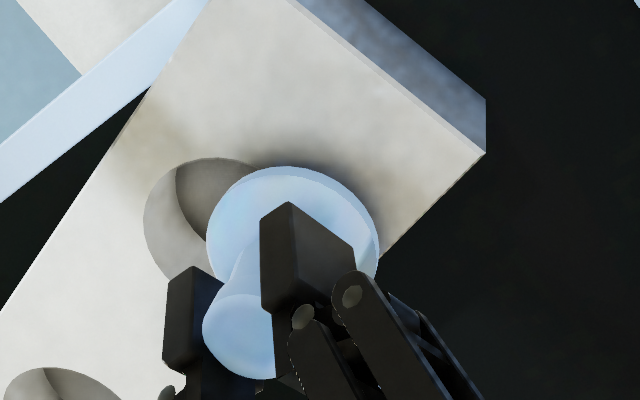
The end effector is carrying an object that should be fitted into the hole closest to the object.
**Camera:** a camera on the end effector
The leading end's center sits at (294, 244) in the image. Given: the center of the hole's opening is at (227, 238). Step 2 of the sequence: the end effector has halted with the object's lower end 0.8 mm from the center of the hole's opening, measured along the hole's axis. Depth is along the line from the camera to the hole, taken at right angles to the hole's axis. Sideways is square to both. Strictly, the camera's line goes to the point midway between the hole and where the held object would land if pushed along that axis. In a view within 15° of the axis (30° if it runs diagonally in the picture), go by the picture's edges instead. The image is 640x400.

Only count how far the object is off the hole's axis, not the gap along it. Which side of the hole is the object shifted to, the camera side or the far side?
The camera side, 6.5 mm.
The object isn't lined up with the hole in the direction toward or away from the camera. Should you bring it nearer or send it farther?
Farther
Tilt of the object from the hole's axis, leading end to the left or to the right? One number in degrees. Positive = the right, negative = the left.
1
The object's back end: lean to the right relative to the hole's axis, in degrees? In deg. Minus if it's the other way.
-1
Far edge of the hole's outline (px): (198, 301)
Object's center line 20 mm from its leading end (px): (269, 298)
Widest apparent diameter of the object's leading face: 171 px
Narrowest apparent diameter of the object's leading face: 143 px
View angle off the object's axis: 33°
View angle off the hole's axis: 35°
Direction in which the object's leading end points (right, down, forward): [0.20, -0.44, 0.87]
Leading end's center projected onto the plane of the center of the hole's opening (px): (294, 242)
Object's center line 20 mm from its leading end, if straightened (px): (271, 300)
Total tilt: 1°
